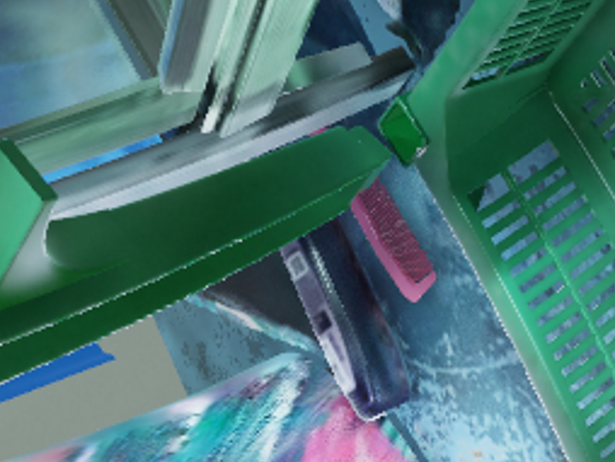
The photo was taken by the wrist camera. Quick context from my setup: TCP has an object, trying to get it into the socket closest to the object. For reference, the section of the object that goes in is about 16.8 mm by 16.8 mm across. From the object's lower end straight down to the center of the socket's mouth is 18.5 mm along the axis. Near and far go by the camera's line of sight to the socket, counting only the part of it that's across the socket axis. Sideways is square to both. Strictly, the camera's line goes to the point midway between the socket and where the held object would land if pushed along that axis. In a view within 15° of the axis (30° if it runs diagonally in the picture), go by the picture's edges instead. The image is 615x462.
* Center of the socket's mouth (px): (400, 133)
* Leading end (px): (365, 156)
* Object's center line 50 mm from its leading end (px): (299, 188)
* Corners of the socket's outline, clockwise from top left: (397, 101), (423, 142), (403, 165), (379, 126)
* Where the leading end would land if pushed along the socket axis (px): (402, 137)
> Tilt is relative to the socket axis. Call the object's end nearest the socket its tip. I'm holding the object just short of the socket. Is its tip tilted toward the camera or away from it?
Away from the camera.
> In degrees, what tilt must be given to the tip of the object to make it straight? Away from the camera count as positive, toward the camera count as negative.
-31°
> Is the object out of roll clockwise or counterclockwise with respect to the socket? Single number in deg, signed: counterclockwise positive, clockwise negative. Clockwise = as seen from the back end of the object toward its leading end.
11
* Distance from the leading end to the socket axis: 1.7 mm
